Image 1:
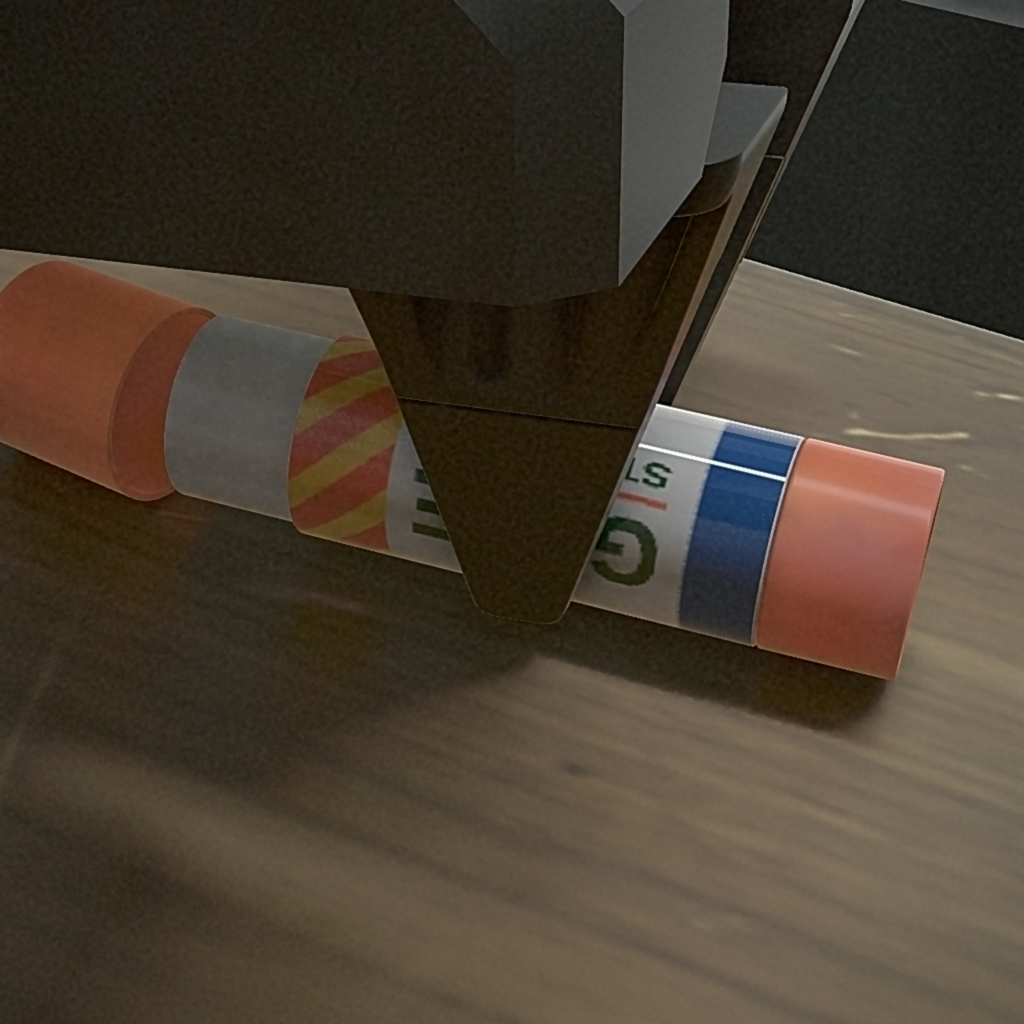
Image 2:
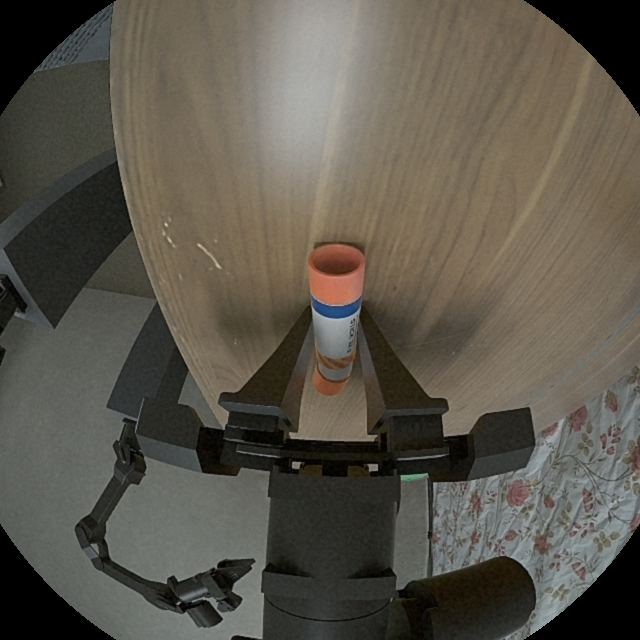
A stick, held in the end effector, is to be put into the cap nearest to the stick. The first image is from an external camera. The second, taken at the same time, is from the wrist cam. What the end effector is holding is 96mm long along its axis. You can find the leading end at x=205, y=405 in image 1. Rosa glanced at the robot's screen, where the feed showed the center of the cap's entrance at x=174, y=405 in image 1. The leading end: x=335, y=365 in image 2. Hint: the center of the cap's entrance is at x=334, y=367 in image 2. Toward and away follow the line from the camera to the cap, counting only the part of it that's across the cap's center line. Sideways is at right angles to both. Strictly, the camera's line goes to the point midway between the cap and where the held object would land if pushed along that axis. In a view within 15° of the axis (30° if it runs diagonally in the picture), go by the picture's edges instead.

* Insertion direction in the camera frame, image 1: [-0.86, -0.33, 0.38]
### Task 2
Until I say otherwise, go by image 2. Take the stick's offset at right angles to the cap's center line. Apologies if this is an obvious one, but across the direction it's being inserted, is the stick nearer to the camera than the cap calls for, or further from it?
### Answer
nearer
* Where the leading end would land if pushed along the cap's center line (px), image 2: x=333, y=369
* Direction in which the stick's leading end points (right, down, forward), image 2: [0.04, 0.65, 0.76]
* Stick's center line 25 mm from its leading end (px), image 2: x=335, y=346
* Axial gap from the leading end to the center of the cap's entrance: 0.50 cm
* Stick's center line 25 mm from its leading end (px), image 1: x=380, y=446
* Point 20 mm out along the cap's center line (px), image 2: x=340, y=353
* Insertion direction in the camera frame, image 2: [-0.17, 0.64, 0.75]
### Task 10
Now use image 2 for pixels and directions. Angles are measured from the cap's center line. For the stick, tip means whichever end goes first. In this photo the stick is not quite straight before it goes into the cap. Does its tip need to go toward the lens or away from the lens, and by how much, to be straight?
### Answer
Toward the lens, 5°
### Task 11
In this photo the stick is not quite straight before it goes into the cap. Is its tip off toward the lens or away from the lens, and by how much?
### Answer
Away from the lens, 5°
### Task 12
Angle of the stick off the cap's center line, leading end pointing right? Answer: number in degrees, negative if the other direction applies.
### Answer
11
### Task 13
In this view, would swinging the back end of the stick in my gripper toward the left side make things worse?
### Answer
Yes
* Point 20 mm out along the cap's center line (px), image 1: x=295, y=452
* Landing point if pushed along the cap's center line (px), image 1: x=176, y=393
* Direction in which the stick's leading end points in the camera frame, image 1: [-0.95, -0.23, 0.22]
